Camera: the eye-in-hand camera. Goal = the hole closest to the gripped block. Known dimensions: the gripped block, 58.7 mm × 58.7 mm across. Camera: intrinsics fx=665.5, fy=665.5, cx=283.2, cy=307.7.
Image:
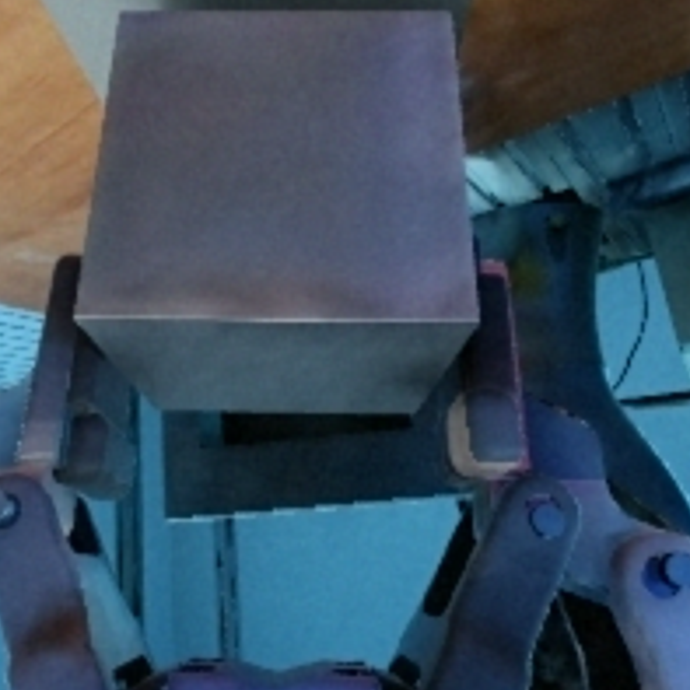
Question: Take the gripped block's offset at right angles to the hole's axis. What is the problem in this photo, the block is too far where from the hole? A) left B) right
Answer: B
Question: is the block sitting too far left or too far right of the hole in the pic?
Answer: too far right
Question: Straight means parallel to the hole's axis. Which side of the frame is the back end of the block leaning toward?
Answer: Right
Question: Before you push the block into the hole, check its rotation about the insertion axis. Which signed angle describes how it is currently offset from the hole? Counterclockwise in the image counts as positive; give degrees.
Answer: -6°
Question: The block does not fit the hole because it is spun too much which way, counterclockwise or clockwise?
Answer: clockwise
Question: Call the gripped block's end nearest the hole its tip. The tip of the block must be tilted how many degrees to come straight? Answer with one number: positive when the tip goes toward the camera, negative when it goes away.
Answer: -3°
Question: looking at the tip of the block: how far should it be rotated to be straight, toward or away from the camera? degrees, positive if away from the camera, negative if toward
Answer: +3°
